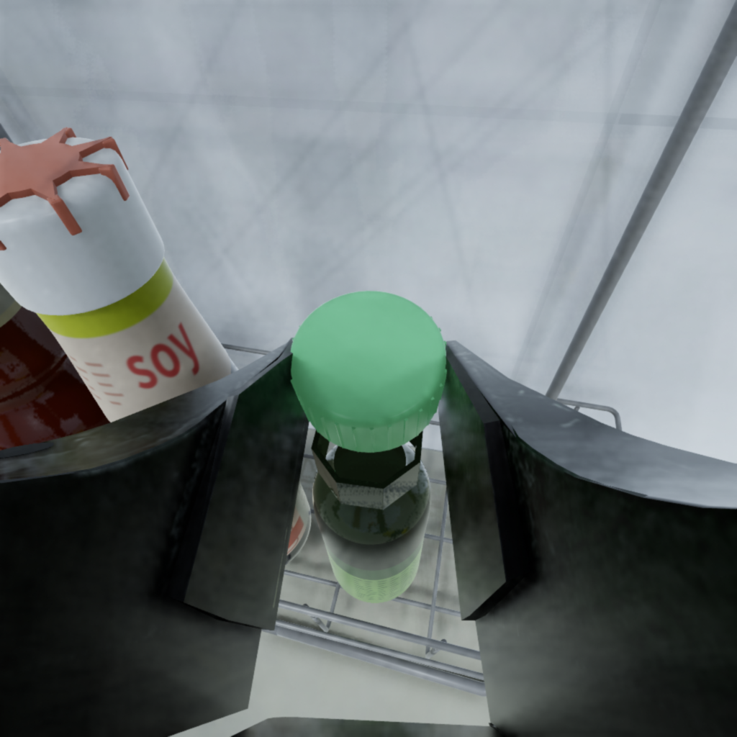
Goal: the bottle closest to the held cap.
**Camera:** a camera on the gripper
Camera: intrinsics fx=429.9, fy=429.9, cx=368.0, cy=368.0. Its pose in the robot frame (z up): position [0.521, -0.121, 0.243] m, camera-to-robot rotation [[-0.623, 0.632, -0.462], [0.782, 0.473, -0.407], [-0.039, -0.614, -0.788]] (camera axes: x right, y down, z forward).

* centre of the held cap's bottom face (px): x=370, y=385
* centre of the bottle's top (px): x=369, y=434
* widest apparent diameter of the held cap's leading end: 141 px
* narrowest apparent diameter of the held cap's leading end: 125 px
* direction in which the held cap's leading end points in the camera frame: [0.04, 0.48, 0.87]
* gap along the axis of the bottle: 11.4 mm
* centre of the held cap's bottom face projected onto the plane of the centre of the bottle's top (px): x=371, y=409
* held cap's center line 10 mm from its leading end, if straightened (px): x=368, y=361
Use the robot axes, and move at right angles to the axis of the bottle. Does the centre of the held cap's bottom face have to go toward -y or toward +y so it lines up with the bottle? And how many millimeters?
4.5 mm +y
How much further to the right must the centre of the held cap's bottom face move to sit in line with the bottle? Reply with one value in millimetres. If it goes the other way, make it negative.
-1.1
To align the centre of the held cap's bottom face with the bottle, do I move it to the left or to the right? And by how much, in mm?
1.1 mm left
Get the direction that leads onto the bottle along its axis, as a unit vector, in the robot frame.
[0.00, 0.00, -1.00]
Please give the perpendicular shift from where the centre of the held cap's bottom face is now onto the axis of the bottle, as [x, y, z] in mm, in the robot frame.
[6.8, 4.5, 0.0]
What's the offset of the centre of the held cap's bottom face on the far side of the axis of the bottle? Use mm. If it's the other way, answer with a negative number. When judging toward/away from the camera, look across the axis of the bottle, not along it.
+8.0
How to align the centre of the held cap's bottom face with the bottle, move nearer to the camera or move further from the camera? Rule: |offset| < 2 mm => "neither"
nearer
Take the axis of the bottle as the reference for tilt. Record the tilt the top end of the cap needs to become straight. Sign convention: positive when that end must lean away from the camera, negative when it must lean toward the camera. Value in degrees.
9.0°
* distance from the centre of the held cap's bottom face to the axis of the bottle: 8.1 mm
